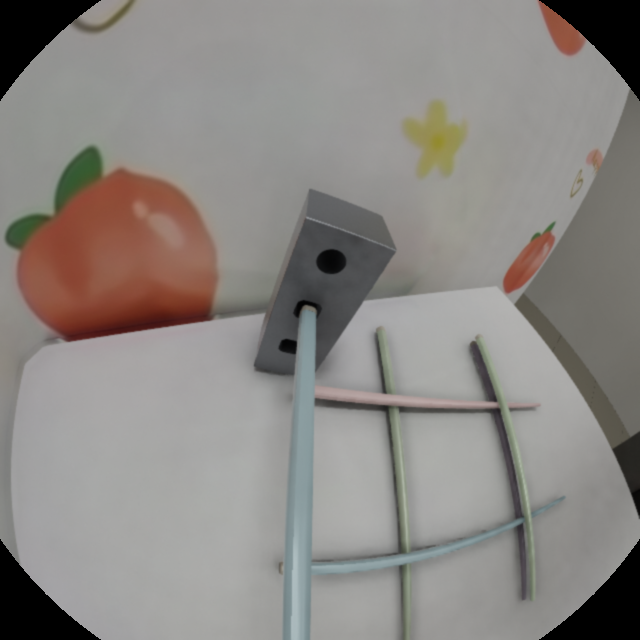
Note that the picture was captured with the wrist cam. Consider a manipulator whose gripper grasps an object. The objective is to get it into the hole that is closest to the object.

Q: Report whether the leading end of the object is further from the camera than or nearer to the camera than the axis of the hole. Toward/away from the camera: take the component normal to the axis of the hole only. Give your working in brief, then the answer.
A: Leading end at (308, 310), hole at (307, 310)
Gap along the axis ≈ 4.8 mm
Pushed straight in, it lands at (308, 303)
Its miss has a component of 7.2 px nearer to the camera
Scale that way ≈ 1.49 px/mm
Offset = 7.2 / 1.49 = 4.8 mm
Answer: nearer
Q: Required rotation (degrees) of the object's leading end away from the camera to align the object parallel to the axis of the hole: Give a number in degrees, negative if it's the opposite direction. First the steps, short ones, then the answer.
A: Leading end at (308, 310)
50 mm back along its center line: (303, 398)
If it were straight, that would be at (302, 411)
The difference has a component of 10.7 px nearer to the camera
At about 1.24 px/mm, that's 10.7 / 1.24 = 8.6 mm
Its tail end leans asin(8.6 / 50) = 10° that way, so its leading end points further from the camera
Answer: -10
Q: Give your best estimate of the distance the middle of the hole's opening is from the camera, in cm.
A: 13.1 cm
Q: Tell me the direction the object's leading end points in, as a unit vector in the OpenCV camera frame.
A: [0.00, -0.60, 0.80]
